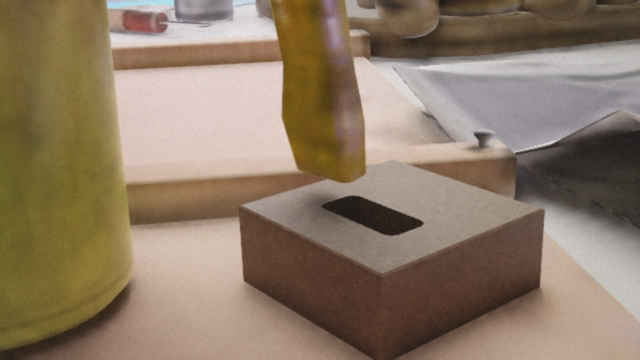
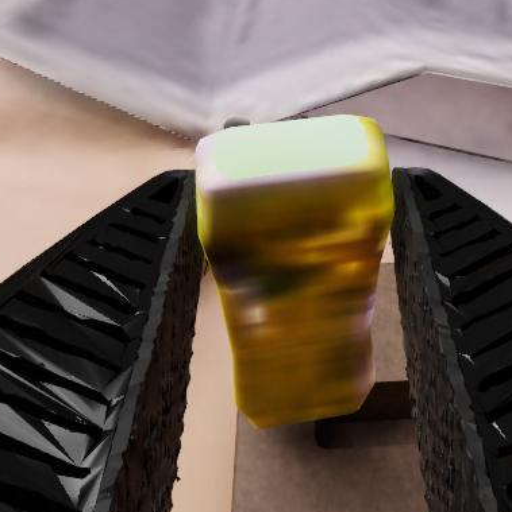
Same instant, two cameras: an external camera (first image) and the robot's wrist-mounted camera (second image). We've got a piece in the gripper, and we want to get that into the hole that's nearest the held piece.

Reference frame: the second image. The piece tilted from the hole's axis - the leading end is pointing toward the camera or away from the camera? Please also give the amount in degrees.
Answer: 10° away
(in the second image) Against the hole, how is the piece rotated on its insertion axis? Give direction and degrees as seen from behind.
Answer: Anticlockwise 7°
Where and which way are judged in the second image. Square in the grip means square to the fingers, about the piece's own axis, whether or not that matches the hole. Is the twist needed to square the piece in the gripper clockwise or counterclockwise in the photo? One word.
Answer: clockwise
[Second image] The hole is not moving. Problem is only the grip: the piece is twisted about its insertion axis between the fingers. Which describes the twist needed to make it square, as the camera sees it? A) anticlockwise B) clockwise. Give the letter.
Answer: B
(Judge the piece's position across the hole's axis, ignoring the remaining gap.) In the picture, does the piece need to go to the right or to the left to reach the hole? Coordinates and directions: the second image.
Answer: It needs to go to the right.
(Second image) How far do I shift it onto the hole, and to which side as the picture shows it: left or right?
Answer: 17 mm to the right
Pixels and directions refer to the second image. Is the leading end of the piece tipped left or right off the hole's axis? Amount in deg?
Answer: 1° left
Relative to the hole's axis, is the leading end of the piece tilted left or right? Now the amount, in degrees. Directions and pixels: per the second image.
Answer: 1° left
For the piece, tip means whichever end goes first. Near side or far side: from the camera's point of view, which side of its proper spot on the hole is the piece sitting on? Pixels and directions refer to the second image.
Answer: Near side
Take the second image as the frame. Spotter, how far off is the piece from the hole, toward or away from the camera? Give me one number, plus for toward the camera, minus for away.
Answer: +1 mm
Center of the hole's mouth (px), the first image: (371, 214)
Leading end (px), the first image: (331, 173)
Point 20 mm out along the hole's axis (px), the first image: (370, 146)
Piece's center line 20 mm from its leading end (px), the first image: (320, 111)
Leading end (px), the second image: (305, 401)
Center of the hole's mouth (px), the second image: (386, 412)
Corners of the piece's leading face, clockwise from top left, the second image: (248, 389), (355, 370), (362, 413), (252, 433)
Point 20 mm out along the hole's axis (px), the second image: (391, 366)
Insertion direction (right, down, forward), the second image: [-0.05, 0.73, 0.68]
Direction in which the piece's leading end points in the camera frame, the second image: [-0.07, 0.59, 0.80]
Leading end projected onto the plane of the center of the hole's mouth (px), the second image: (306, 418)
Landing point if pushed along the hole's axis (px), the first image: (332, 198)
